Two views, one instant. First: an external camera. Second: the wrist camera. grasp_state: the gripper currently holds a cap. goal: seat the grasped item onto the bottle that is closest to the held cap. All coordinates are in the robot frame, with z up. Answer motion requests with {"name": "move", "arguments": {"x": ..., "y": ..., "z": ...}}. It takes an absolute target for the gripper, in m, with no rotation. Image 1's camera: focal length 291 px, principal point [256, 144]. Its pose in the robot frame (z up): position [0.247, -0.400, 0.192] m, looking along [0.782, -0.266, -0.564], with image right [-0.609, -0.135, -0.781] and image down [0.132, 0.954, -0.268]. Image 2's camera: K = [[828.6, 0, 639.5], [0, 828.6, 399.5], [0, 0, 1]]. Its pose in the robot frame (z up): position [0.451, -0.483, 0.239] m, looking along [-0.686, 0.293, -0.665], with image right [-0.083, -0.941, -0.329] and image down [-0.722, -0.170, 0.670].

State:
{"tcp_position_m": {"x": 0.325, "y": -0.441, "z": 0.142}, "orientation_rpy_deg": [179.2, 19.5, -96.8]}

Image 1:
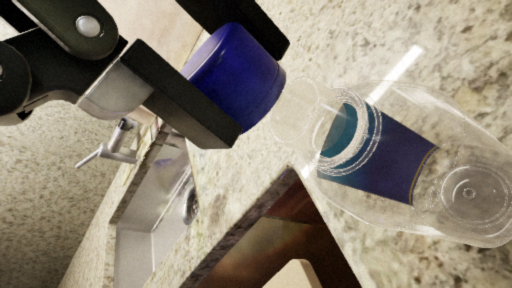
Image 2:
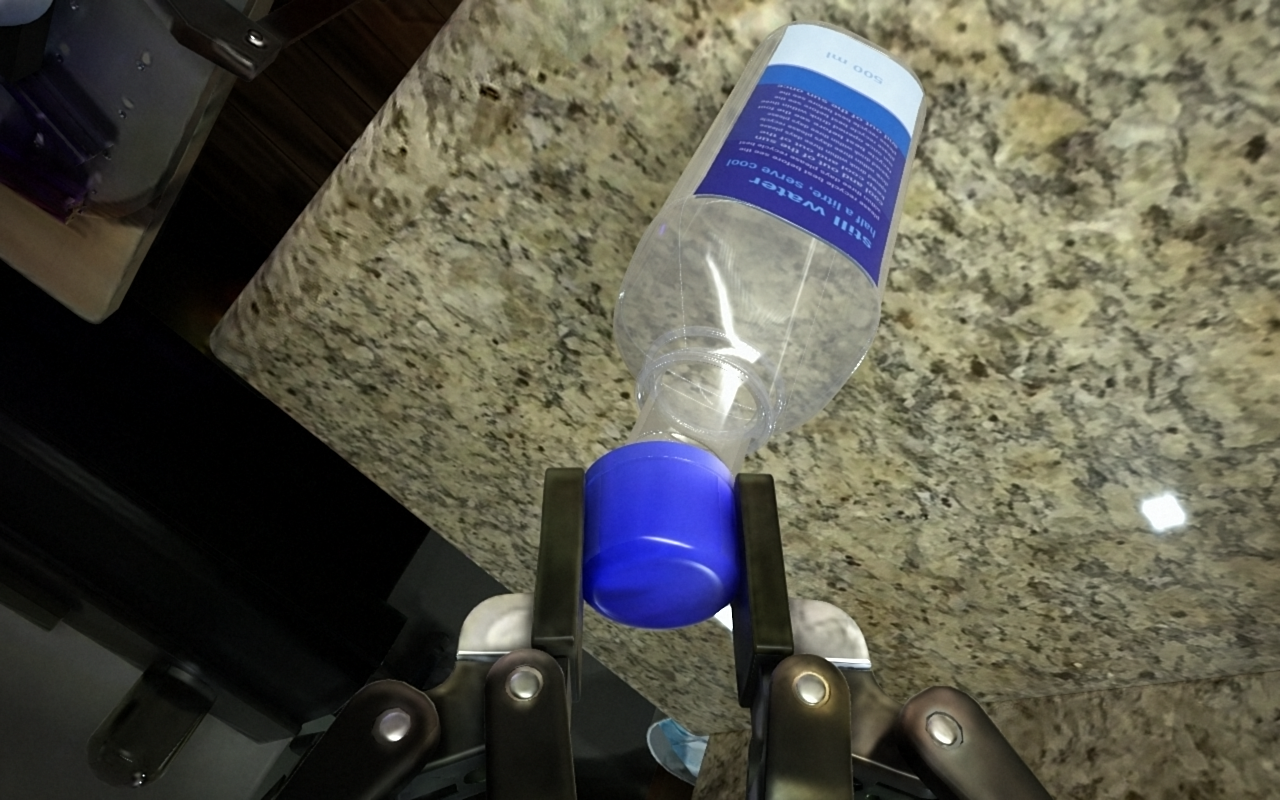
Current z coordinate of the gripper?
0.142 m
